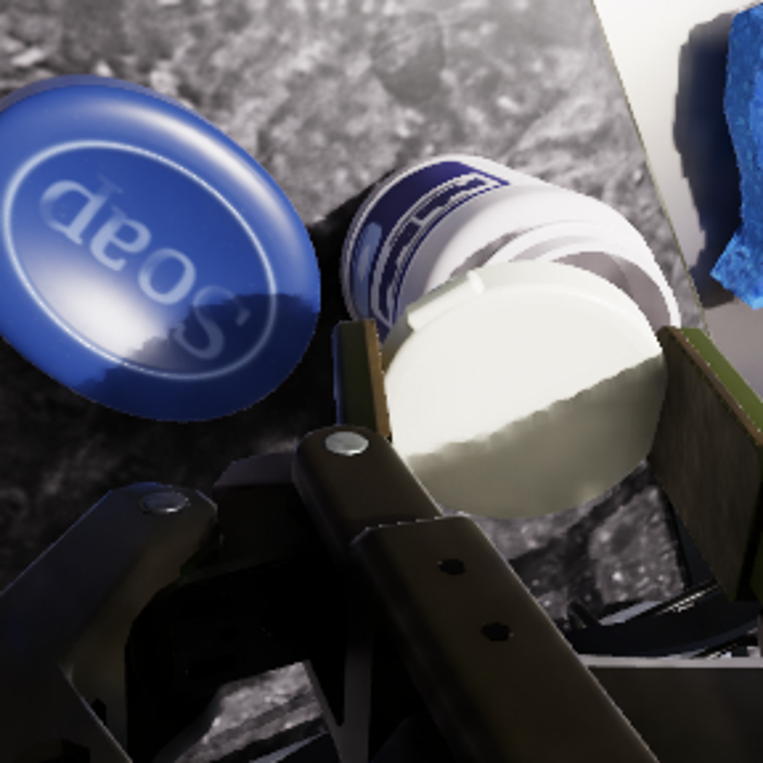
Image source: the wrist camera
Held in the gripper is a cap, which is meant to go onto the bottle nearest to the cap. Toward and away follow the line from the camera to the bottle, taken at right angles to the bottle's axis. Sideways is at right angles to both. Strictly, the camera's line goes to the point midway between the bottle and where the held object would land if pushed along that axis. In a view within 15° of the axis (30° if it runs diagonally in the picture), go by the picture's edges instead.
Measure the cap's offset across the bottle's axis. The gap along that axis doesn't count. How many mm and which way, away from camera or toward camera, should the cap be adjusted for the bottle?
13.9 mm away from the camera.

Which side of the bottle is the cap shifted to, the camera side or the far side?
The camera side, 13.9 mm.

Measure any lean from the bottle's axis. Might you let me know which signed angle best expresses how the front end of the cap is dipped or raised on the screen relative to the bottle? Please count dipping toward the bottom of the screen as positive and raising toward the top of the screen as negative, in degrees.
-22°

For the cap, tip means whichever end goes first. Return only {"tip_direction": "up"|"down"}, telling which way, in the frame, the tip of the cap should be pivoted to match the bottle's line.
{"tip_direction": "down"}

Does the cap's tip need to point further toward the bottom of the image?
Yes

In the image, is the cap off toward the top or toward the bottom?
Bottom
